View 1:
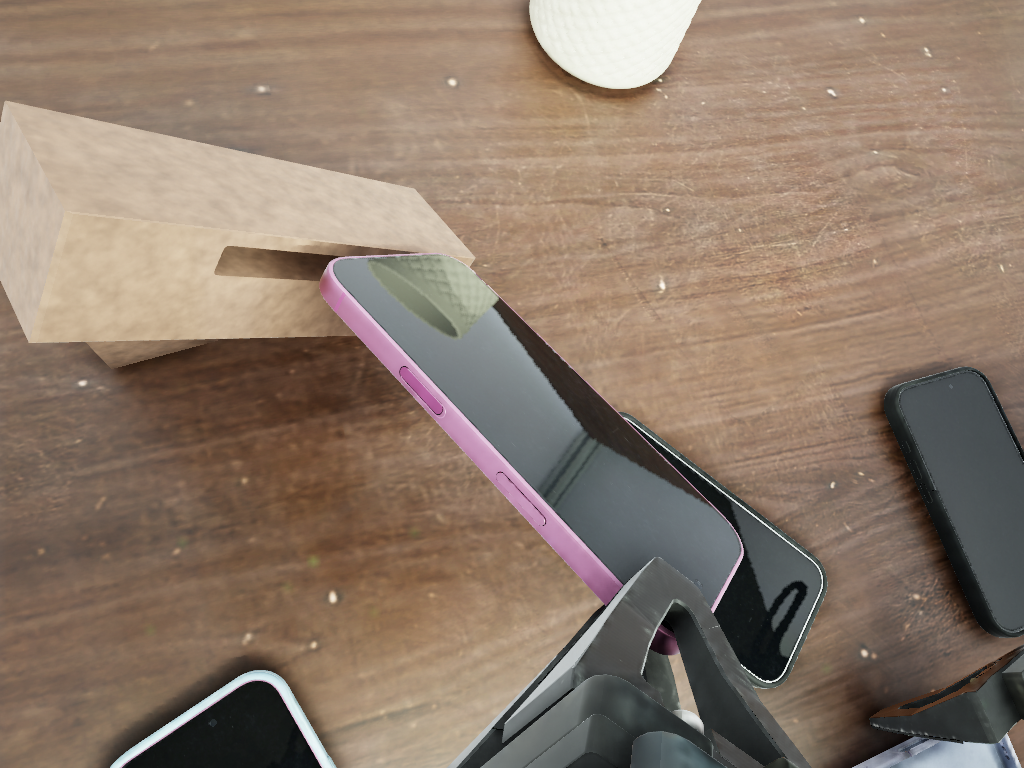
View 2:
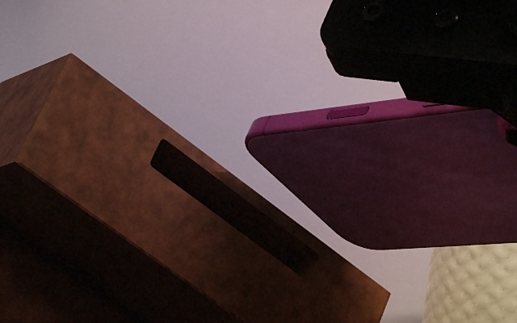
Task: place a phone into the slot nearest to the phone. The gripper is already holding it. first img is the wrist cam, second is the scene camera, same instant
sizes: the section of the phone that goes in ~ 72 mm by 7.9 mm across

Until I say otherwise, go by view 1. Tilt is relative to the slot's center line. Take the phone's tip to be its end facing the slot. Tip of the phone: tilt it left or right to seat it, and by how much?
Right by 5°
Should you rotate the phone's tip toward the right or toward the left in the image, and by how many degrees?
Toward the right, 5°
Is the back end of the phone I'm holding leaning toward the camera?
No.
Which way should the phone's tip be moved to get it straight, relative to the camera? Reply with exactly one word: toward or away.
away
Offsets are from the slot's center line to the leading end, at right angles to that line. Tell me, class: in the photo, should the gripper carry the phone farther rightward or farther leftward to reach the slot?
It should carry it farther leftward.
